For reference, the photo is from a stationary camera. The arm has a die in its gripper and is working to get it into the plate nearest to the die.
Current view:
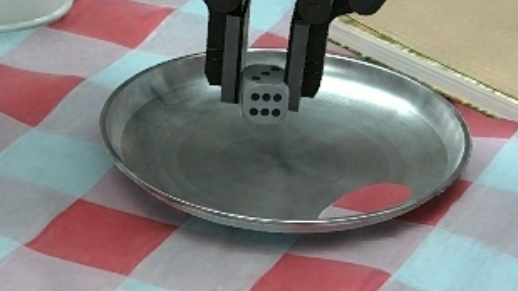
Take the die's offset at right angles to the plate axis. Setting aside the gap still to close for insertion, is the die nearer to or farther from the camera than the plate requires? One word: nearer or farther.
farther
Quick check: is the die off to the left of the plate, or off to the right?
It's off to the left.
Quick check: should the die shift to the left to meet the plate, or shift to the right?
It should shift to the right.
